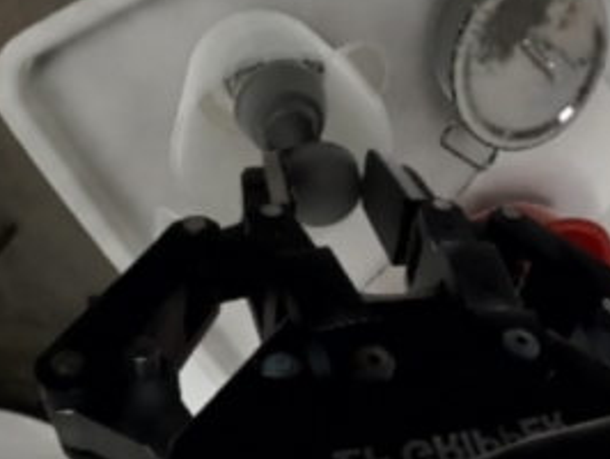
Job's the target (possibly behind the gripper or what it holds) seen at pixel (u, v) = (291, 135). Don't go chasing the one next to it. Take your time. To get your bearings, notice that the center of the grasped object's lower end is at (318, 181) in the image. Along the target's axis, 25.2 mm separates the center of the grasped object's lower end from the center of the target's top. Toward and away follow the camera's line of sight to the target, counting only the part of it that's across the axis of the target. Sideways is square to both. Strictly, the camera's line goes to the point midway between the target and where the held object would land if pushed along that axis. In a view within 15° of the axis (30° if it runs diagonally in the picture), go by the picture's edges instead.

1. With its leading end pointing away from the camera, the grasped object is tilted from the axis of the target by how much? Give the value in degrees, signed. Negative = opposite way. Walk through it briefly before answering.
If it were straight, the grasped object would be seen about 36° from end-on
It's seen about 29° from end-on
Its rear end leans 36 - 29 = 7° towards the camera, so its leading end points away from the camera
So: 7
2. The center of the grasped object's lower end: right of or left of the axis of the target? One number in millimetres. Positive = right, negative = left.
3.1
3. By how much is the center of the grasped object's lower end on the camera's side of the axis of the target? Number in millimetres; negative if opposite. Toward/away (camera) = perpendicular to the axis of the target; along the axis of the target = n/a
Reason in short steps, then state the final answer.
Leading end at (318, 181), target at (291, 135)
Gap along the axis ≈ 25.2 mm
Pushed straight on, it lands at (303, 145)
Its miss has a component of 13.5 px away from the camera
Scale that way ≈ 2.23 px/mm
Offset = 13.5 / 2.23 = 6.1 mm
So: -6.1
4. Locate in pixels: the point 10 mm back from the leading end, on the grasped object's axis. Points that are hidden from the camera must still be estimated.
(323, 194)
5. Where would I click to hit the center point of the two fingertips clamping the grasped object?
(322, 177)
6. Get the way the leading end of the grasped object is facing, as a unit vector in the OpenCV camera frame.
[0.02, -0.39, 0.92]
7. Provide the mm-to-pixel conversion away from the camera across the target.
2.3
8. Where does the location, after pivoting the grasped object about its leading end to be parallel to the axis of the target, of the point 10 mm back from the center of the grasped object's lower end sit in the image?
(324, 198)
